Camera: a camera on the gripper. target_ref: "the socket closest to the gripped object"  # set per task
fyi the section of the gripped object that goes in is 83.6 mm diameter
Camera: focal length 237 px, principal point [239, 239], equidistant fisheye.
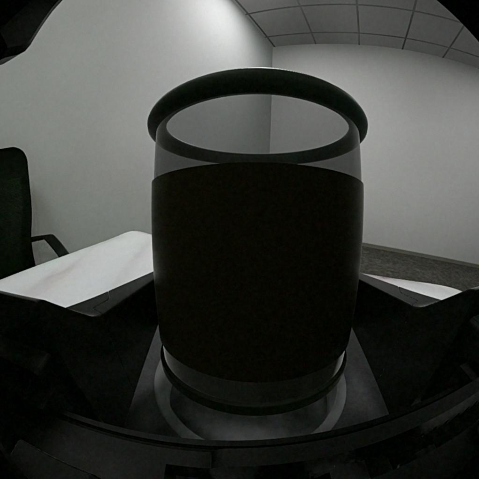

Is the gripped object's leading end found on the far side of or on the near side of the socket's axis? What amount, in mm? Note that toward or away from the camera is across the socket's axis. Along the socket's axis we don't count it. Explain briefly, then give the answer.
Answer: Lower end at [253, 352], socket at [251, 373]
Gap along the axis ≈ 15.0 mm
Pushed straight in, it lands at [251, 373]
Its miss has a component of 0.4 px to the far side
Scale that way ≈ 1.45 px/mm
Offset = 0.4 / 1.45 = 0.3 mm
Answer: far side, 0.3 mm
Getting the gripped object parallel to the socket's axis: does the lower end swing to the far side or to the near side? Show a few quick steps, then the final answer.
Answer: If it were straight, the gripped object would be seen about 46° from end-on
It's seen about 59° from end-on
Its top leans 59 - 46 = 13° to the far side, so its lower end points to the near side
Answer: far side
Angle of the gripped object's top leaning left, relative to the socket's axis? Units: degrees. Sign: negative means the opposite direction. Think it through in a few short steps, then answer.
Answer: Lower end at [253, 352]
50 mm back along its center line: [256, 245]
If it were straight, that would be at [262, 251]
The difference has a component of 6.6 px left
At about 2.58 px/mm, that's 6.6 / 2.58 = 2.6 mm
Its top leans asin(2.6 / 50) = 3° that way, so its lower end points right
Answer: +3
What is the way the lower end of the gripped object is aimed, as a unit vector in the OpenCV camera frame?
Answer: [-0.01, 1.00, 0.07]
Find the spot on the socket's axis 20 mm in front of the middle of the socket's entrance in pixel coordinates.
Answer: [254, 345]
